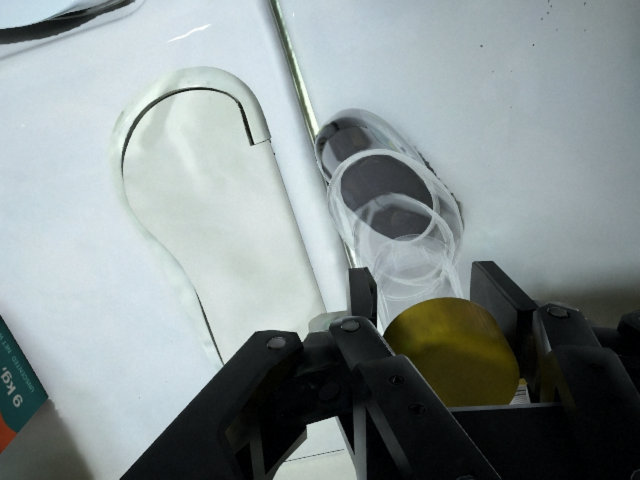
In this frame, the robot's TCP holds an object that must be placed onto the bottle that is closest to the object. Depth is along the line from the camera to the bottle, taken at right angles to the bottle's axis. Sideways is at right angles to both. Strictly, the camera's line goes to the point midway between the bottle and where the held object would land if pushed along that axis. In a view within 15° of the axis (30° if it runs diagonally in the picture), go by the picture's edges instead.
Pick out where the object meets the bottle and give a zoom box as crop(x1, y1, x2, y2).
crop(370, 230, 610, 470)
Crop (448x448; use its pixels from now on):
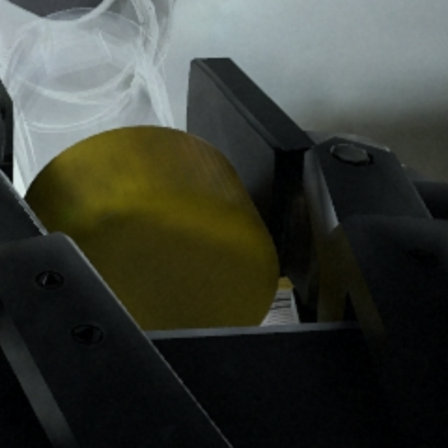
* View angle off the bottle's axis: 29°
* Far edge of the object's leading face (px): (158, 297)
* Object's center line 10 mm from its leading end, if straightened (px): (143, 256)
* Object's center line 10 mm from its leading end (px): (146, 263)
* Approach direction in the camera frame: [0.02, -0.35, 0.94]
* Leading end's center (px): (129, 218)
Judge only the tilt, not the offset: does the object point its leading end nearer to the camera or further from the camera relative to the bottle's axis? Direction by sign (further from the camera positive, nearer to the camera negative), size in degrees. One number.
-7
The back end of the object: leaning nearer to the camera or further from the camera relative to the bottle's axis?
Further
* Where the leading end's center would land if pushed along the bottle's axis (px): (99, 137)
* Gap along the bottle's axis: 27 mm
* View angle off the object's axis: 41°
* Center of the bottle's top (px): (96, 129)
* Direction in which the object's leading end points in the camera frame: [-0.02, -0.45, 0.89]
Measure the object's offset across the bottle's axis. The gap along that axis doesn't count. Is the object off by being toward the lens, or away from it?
Away from the lens, 2 mm.
